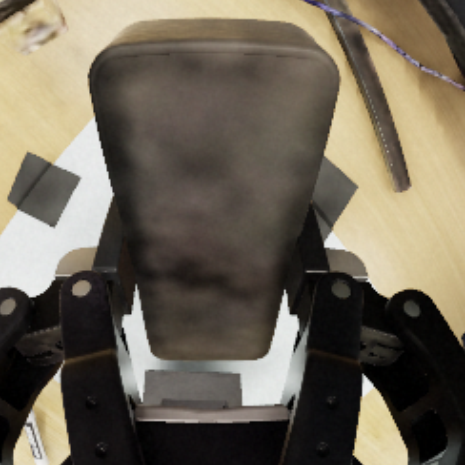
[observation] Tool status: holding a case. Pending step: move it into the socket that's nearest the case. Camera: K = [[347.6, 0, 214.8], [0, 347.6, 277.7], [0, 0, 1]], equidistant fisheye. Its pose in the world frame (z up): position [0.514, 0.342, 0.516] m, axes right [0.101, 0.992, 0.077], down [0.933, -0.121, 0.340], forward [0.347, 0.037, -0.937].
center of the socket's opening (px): [194, 417]
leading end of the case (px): [209, 334]
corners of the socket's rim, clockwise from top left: [161, 398], [227, 400], [229, 435], [159, 434]

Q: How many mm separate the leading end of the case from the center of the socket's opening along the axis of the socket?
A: Unclear at this size: roughly 113 to 143 mm. A closer look would help.
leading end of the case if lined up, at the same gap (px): [210, 333]
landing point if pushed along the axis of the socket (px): [193, 418]

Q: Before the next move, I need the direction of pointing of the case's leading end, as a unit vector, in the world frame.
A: [0.86, -0.07, -0.51]

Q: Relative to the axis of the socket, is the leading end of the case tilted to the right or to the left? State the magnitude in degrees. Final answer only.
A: 5° right

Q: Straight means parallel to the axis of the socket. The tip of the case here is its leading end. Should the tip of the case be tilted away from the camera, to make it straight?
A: No

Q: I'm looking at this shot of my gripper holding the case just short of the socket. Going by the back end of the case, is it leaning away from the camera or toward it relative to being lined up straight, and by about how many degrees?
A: Toward the camera, 2°

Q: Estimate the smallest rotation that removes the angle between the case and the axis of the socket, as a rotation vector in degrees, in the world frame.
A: [-3, 0, -5]
